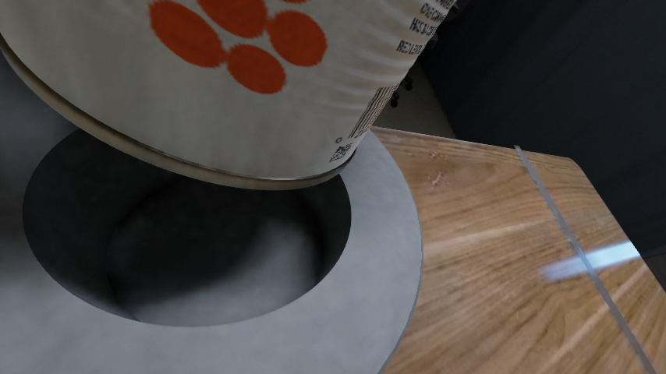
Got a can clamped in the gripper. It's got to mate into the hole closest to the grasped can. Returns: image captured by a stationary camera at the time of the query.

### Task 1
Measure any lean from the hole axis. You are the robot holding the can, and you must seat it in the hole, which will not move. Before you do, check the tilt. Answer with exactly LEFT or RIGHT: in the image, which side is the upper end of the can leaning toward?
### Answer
RIGHT
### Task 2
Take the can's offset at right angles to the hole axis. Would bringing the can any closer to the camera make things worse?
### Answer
No
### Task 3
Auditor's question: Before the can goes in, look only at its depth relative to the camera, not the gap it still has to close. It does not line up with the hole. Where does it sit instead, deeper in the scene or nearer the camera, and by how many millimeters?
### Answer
Deeper in the scene, 23.0 mm
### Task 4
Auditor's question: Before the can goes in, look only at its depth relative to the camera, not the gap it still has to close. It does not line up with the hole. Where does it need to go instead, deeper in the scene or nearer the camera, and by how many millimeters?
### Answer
Nearer the camera, 23.0 mm
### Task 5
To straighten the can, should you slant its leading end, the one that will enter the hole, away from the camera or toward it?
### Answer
away
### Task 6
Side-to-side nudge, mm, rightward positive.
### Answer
-1.7 mm
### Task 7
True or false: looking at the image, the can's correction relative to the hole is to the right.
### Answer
False
